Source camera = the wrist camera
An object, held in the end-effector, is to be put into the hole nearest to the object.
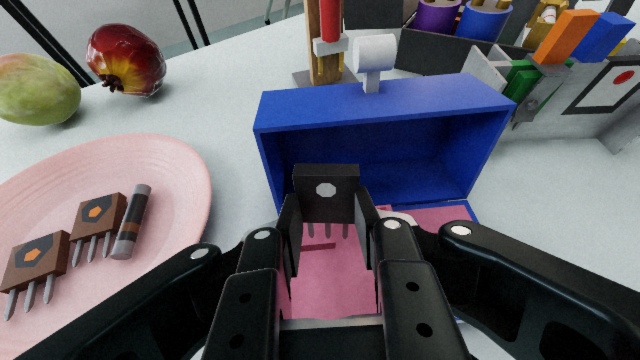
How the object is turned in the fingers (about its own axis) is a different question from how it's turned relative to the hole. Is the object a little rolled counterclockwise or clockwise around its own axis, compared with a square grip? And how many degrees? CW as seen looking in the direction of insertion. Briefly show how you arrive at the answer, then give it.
Across its lower end, its midline runs from [310, 237] to [346, 238]
Square in the fingers, that would run from [310, 239] to [346, 237]
So it's rolled about 6° clockwise
Answer: clockwise, 6 degrees
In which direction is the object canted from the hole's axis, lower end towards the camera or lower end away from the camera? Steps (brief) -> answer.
Lower end at [328, 238]
50 mm back along its center line: [326, 175]
If it were straight, that would be at [325, 192]
The difference has a component of 17.4 px away from the camera
At about 1.79 px/mm, that's 17.4 / 1.79 = 9.7 mm
Its upper end leans asin(9.7 / 50) = 11° that way, so its lower end points towards the camera
Answer: towards
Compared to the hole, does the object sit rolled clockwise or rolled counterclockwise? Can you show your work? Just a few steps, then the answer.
Across its lower end, its midline runs from [310, 237] to [346, 238]
Matched to the hole, that would run from [310, 239] to [346, 236]
So it's rolled about 8° clockwise
Answer: clockwise
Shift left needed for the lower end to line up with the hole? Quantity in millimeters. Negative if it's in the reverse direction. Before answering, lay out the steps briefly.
Lower end at [328, 238], hole at [316, 247]
Gap along the axis ≈ 13.0 mm
Pushed straight in, it lands at [328, 246]
Its miss has a component of 11.8 px right
Scale that way ≈ 1.53 px/mm
Offset = 11.8 / 1.53 = 7.7 mm
Answer: 7.7
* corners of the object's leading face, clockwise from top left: [310, 236], [346, 237], [346, 240], [310, 238]
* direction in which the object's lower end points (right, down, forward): [0.04, 0.75, 0.67]
